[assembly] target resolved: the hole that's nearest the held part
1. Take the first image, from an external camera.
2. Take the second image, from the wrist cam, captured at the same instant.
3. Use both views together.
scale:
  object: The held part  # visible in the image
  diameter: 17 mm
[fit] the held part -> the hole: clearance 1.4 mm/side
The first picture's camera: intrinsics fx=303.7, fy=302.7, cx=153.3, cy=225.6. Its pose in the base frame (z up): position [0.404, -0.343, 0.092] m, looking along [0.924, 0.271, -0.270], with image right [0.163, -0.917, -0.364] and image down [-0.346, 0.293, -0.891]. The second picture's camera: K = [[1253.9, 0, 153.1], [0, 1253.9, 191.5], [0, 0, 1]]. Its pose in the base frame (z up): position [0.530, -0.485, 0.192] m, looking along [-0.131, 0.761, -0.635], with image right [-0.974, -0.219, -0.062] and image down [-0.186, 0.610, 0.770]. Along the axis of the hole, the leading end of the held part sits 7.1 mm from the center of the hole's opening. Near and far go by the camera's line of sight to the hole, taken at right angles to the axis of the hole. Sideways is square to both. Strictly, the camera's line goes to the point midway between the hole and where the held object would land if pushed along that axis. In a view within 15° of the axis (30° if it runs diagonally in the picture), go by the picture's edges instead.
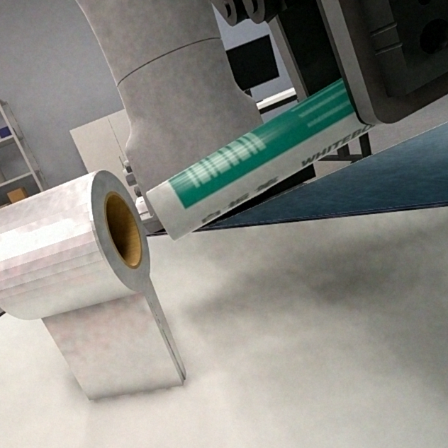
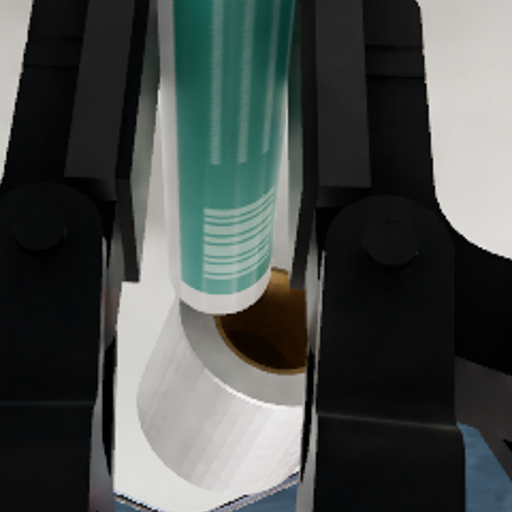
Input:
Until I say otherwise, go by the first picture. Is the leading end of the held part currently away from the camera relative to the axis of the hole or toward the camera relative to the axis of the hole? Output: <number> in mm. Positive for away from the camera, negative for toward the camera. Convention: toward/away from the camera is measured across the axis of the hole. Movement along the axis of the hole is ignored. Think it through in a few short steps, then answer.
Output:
The first picture: leading end at (159, 217), hole at (124, 229)
The second picture: leading end at (219, 269), hole at (275, 318)
Let g be the gap along the axis, d the offset away from the first picture's camera, and s the offset downward in the first picture
s ≈ -0.2 mm
In the first picture it looks 11.0 mm out along the axis: 0.93 g + 0.36 d = 11.0
In the second picture it looks -12.0 mm across the axis (right is positive): -0.99 d - 0.15 s = -12.0
Solving: g = 7.1 mm, d = 12.2 mm
=> +12.2
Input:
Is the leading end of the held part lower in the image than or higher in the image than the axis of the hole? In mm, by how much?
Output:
Higher, 0.2 mm
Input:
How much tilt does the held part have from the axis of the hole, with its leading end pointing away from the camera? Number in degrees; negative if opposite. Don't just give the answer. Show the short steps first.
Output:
If it were straight, the held part would be seen about 76° from end-on
It's seen about 87° from end-on
Its back end leans 87 - 76 = 11° away from the camera, so its leading end points toward the camera
=> -11
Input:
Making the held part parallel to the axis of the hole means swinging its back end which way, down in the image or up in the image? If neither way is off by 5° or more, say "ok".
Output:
Down
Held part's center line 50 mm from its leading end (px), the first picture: (310, 130)
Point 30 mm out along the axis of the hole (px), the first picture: (235, 193)
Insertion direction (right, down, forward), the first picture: [-0.92, 0.29, 0.27]
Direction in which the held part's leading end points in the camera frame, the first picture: [-0.86, 0.50, 0.08]
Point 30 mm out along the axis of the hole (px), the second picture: (332, 213)
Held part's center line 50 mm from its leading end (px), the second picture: (224, 94)
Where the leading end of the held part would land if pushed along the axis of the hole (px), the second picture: (208, 292)
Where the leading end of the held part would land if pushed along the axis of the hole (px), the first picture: (138, 224)
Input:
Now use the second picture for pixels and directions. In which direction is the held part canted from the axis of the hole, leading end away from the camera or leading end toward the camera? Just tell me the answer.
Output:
Away
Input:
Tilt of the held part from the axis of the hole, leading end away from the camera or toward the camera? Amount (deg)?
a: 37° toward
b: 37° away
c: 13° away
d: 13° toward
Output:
c
